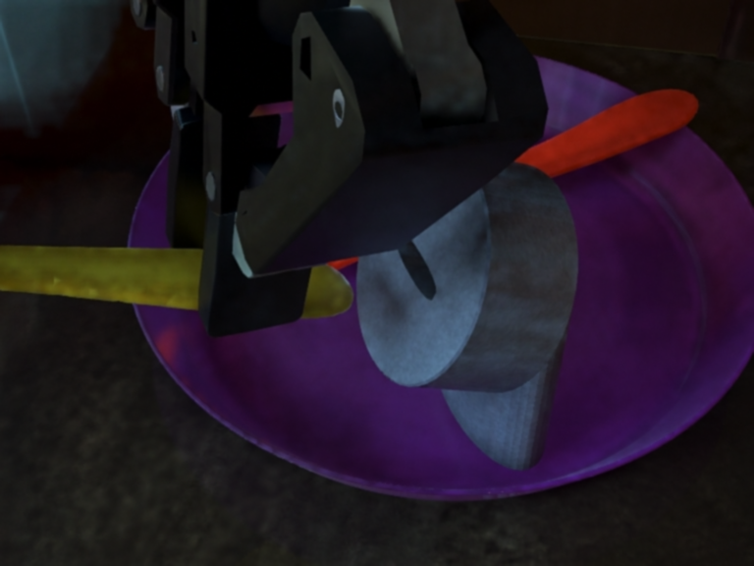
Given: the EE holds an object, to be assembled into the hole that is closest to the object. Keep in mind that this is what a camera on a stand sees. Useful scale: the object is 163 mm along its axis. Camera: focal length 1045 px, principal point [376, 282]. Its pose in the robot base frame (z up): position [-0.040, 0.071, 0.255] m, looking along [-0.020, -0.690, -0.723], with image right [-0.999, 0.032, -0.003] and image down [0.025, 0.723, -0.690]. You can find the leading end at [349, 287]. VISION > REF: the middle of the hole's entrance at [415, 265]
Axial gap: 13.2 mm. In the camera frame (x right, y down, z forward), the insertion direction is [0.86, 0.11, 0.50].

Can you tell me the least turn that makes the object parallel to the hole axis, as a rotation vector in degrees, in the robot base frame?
[2, -2, -4]

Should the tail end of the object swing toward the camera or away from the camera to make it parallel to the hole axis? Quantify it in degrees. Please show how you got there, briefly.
If it were straight, the object would be seen about 61° from end-on
It's seen about 60° from end-on
Its tail end leans 61 - 60 = 1° toward the camera, so its leading end points away from the camera
So: Away, 1 degree

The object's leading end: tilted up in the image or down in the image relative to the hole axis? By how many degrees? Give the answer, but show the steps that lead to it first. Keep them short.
Leading end at [349, 287]
50 mm back along its center line: [144, 280]
If it were straight, that would be at [144, 261]
The difference has a component of 18.9 px down in the image
At about 4.71 px/mm, that's 18.9 / 4.71 = 4.0 mm
Its tail end leans asin(4.0 / 50) = 5° that way, so its leading end points up in the image
So: Up, 5 degrees

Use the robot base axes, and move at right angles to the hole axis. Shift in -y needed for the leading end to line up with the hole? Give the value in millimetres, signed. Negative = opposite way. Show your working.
Move down in the image ≈ -7.3 mm, along [0.16, 0.71, -0.69]
Move away from the camera ≈ -6.9 mm, along [0.48, -0.67, -0.57]
y: -7.3 × 0.71 + -6.9 × -0.67 = -0.6 mm
So: 0.6

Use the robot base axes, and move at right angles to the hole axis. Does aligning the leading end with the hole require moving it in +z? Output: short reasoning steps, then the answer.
Move down in the image ≈ -7.3 mm, along [0.16, 0.71, -0.69]
Move away from the camera ≈ -6.9 mm, along [0.48, -0.67, -0.57]
z: -7.3 × -0.69 + -6.9 × -0.57 = 9.0 mm
So: Yes

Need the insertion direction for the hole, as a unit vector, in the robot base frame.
[-0.86, -0.24, -0.44]

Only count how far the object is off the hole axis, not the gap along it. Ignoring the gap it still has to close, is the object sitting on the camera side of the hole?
No

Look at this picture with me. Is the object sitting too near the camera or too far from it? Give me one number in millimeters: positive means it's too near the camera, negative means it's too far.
-6.9 mm

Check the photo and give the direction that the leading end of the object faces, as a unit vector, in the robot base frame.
[-0.86, -0.31, -0.40]
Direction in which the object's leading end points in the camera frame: [0.85, 0.03, 0.52]
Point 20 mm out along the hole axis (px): [341, 254]
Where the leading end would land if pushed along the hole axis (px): [396, 293]
